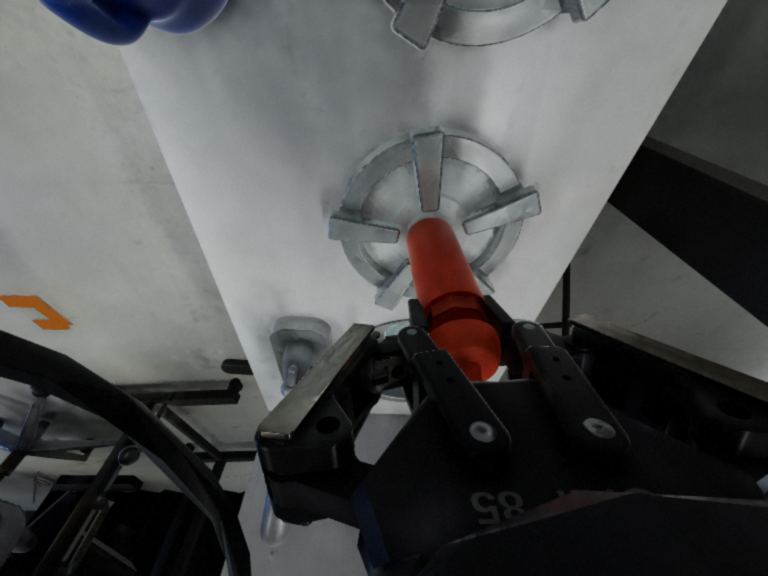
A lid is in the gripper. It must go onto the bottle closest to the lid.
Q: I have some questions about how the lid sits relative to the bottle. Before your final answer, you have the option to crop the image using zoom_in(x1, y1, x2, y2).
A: zoom_in(410, 290, 520, 400)
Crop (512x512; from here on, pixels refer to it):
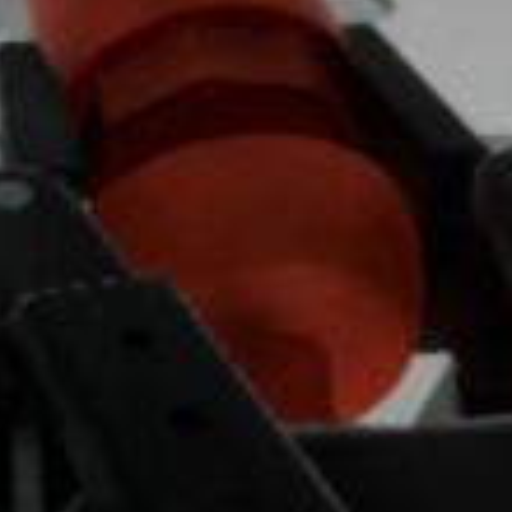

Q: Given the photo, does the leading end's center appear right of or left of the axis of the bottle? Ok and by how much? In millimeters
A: left, 0.6 mm

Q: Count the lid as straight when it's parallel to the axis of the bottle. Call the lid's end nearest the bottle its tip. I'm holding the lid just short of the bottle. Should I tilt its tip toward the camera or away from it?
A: Toward the camera.

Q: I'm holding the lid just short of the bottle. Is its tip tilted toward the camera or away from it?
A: Away from the camera.
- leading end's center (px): (234, 261)
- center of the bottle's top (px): (218, 171)
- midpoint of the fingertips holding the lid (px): (177, 102)
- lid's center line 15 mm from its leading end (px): (267, 385)
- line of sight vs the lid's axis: 49.6°
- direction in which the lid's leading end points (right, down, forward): [0.00, -0.60, 0.80]
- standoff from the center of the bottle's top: 11.6 mm
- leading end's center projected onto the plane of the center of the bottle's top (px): (213, 172)
